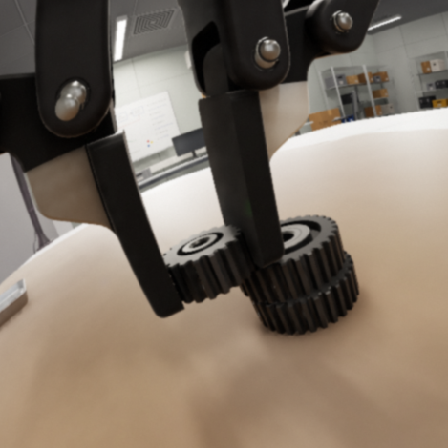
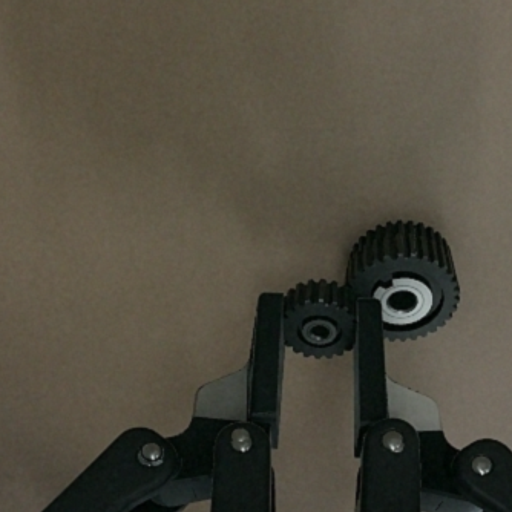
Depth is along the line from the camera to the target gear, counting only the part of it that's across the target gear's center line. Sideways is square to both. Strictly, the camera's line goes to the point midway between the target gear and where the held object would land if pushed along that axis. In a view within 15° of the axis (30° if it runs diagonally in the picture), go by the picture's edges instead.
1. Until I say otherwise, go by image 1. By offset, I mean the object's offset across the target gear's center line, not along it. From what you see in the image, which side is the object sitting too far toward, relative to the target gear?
The left
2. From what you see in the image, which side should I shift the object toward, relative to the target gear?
The right
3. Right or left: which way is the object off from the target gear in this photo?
It's off to the left.
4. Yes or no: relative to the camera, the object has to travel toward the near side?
No
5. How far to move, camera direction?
9 mm away from the camera.
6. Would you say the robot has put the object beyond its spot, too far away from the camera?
No
